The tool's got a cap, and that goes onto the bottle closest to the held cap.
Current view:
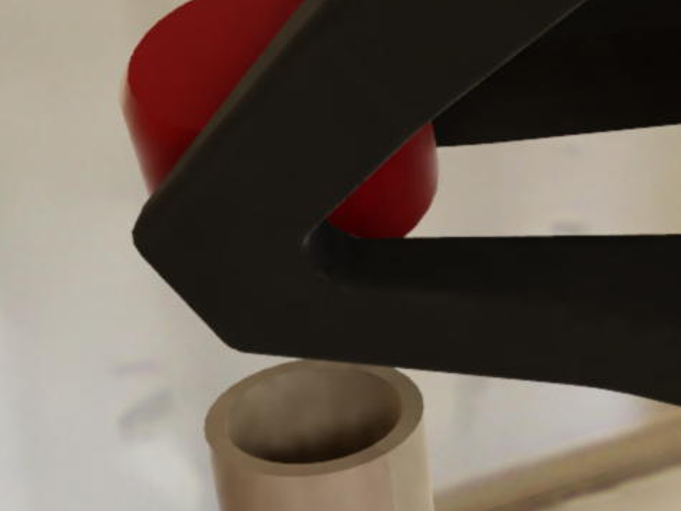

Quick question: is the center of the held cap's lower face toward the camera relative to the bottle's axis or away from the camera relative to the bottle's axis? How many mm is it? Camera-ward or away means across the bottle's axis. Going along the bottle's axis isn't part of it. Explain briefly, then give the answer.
Lower end at [298, 188], bottle at [314, 413]
Gap along the axis ≈ 23.5 mm
Pushed straight on, it lands at [328, 414]
Its miss has a component of 3.6 px toward the camera
Scale that way ≈ 5.52 px/mm
Offset = 3.6 / 5.52 = 0.7 mm
Final answer: Toward, 0.7 mm
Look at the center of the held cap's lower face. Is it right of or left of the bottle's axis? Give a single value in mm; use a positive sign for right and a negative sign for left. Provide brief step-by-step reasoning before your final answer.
Lower end at [298, 188], bottle at [314, 413]
Gap along the axis ≈ 23.5 mm
Pushed straight on, it lands at [328, 414]
Its miss has a component of 14.5 px right
Scale that way ≈ 10.46 px/mm
Offset = 14.5 / 10.46 = 1.4 mm
Final answer: 1.4
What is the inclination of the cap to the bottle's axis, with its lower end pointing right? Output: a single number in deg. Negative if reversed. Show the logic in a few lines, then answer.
Lower end at [298, 188]
10 mm back along its center line: [273, 93]
If it were straight, that would be at [283, 78]
The difference has a component of 11.2 px left
At about 12.04 px/mm, that's 11.2 / 12.04 = 0.9 mm
Its back end leans asin(0.9 / 10) = 5° that way, so its lower end points right
Final answer: 5
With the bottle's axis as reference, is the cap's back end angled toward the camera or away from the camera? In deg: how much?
Toward, 14°
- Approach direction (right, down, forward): [0.07, 0.84, 0.54]
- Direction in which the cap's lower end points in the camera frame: [0.13, 0.68, 0.72]
